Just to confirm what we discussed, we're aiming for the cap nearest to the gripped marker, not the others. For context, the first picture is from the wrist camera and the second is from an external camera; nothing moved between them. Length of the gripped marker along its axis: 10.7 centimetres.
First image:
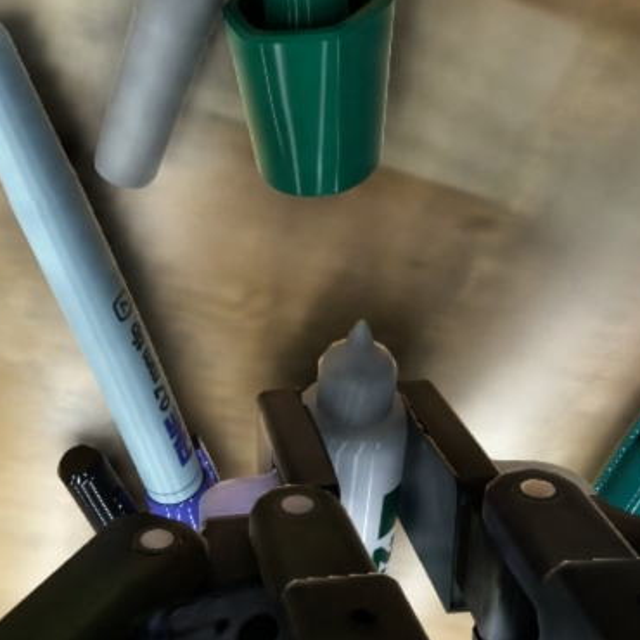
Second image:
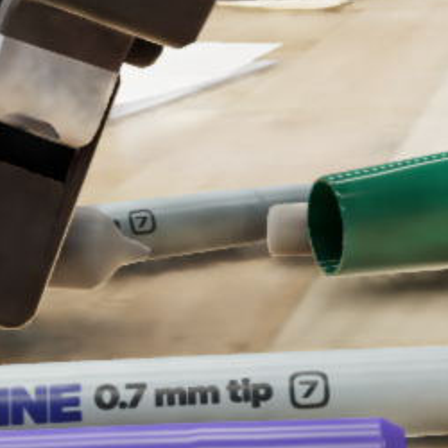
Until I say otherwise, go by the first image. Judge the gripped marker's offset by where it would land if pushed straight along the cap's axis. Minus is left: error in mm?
4.7 mm
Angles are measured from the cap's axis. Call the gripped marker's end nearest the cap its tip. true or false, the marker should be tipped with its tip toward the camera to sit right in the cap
true
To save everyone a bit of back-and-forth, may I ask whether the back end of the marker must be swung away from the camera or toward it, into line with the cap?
Away
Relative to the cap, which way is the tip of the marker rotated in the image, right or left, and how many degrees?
Right, 7 degrees
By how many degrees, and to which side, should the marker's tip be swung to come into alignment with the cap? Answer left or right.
7 degrees, left
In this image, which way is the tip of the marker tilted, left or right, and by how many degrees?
Right, 7 degrees
